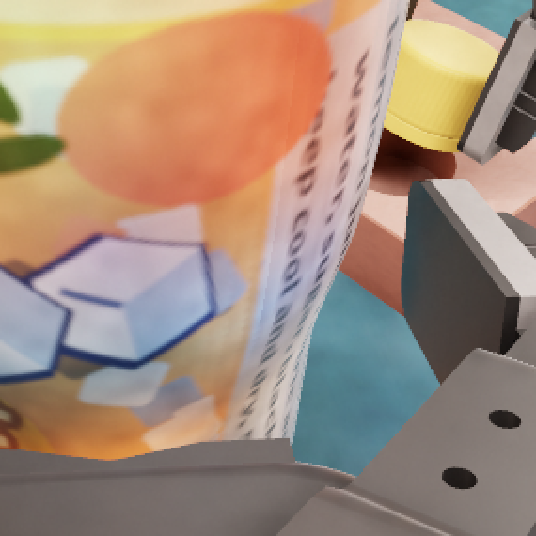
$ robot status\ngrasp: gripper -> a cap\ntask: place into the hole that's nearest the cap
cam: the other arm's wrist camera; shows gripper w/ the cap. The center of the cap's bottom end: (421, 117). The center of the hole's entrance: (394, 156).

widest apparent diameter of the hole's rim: 123 px
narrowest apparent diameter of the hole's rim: 73 px
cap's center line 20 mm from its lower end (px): (453, 48)
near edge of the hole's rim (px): (387, 194)
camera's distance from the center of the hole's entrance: 28.8 cm
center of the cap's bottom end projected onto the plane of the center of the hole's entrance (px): (411, 165)
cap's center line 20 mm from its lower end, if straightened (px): (435, 50)
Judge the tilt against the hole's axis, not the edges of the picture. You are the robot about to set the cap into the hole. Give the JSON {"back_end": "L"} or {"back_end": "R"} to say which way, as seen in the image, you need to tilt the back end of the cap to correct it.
{"back_end": "L"}
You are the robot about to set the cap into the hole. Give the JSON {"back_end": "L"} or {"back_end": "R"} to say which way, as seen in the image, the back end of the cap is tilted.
{"back_end": "R"}
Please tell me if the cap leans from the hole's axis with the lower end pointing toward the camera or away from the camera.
toward
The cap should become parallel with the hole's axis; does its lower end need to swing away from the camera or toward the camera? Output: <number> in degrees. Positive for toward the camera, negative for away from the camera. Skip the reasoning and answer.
-10
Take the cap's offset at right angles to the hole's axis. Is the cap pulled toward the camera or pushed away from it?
pulled
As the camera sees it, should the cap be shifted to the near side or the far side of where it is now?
the far side
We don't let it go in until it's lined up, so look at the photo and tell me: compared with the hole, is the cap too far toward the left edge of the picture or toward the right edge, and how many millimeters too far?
Toward the right edge, 4.6 mm
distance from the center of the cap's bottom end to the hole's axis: 5.2 mm
